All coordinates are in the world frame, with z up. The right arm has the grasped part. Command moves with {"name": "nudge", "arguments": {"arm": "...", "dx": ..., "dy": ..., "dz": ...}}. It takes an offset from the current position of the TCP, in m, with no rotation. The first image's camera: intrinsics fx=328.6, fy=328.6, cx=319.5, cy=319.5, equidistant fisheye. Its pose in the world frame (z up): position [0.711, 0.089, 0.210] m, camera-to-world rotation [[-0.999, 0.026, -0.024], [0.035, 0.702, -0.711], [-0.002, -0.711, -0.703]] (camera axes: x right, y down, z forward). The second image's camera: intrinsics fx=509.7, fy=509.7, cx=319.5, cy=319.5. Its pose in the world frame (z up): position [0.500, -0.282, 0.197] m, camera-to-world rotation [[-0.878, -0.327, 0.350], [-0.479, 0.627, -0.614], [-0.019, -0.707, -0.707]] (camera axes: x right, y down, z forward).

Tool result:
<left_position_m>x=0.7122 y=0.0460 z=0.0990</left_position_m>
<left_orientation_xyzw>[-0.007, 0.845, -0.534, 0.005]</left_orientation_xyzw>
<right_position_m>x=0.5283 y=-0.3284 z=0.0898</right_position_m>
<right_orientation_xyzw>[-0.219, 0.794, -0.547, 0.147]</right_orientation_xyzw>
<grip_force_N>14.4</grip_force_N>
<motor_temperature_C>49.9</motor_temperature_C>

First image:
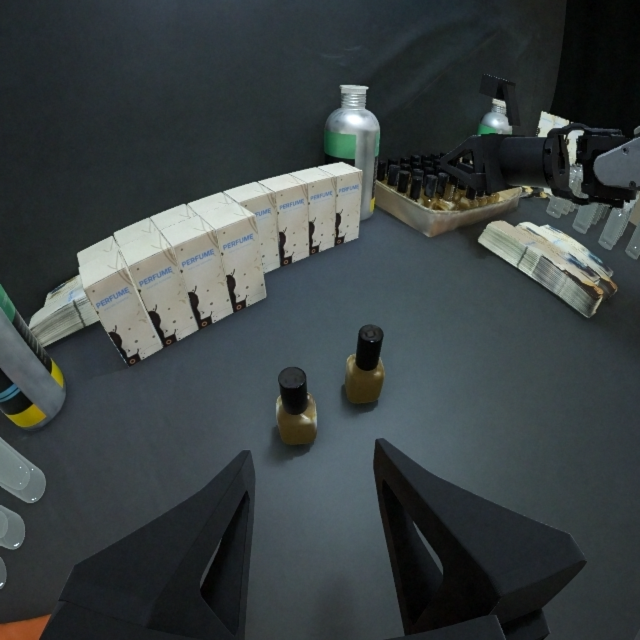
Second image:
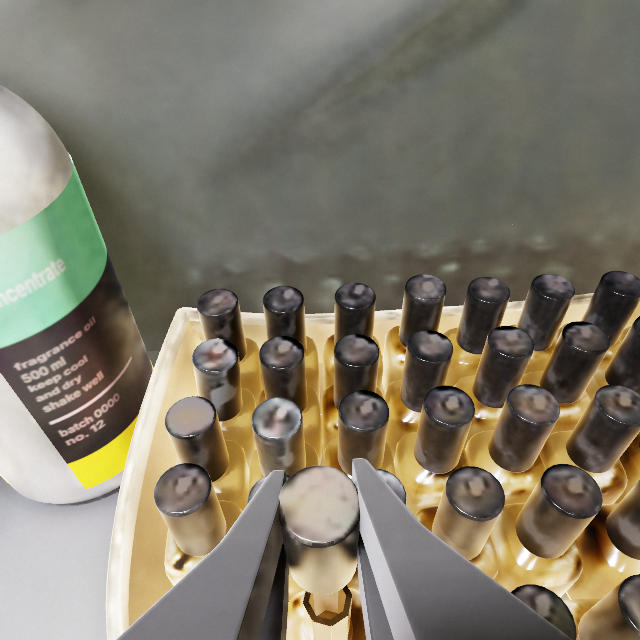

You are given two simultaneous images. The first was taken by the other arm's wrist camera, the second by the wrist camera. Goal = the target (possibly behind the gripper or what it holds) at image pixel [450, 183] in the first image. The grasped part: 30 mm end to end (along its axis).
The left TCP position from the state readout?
x=0.7122 y=0.0460 z=0.0990
